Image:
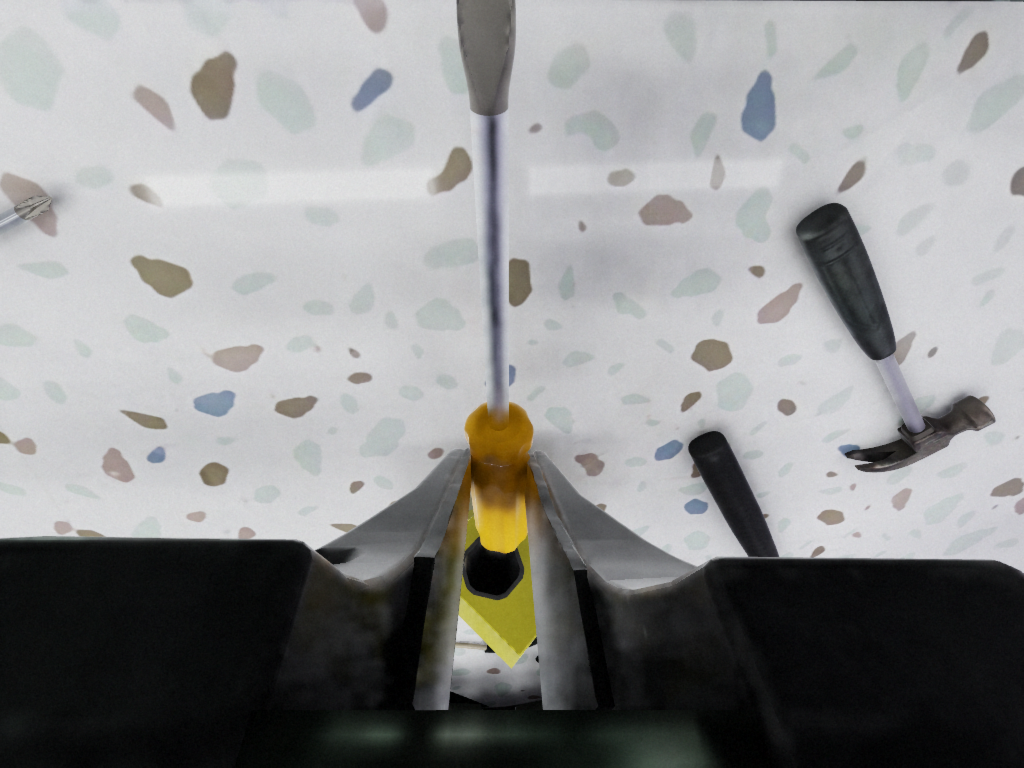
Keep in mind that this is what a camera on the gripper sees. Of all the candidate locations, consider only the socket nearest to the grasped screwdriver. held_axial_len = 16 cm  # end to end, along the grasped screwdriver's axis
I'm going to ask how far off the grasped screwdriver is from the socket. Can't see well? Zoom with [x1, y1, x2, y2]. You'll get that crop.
[350, 400, 590, 640]
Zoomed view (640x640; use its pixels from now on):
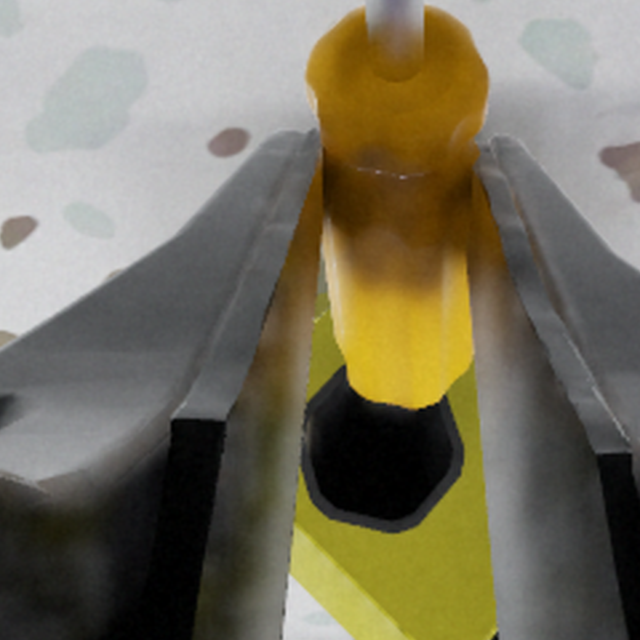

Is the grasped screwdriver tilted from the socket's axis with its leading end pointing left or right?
right

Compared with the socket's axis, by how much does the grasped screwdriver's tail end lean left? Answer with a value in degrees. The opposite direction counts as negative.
4

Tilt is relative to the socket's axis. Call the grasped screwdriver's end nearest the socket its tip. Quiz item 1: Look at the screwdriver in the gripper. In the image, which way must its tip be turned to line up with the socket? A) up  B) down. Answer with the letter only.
A

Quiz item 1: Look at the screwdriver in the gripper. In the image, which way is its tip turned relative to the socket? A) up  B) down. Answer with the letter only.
B

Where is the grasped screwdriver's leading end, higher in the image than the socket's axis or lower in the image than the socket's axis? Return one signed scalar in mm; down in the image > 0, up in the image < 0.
-4

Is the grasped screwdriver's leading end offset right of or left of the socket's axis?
right

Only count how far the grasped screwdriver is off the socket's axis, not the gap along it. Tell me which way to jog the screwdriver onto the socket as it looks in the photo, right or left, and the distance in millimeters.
Left, 2 millimeters
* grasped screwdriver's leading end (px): (405,347)
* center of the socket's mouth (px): (378,443)
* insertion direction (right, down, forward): [-0.07, 0.55, 0.83]
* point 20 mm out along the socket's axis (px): (384,405)
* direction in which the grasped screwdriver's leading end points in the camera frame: [-0.01, 0.61, 0.79]

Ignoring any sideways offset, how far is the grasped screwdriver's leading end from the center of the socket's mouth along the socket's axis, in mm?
Can't tell exactly when looking along the axis: roughly 27 to 49 mm. A side view would help.
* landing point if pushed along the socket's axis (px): (392,419)
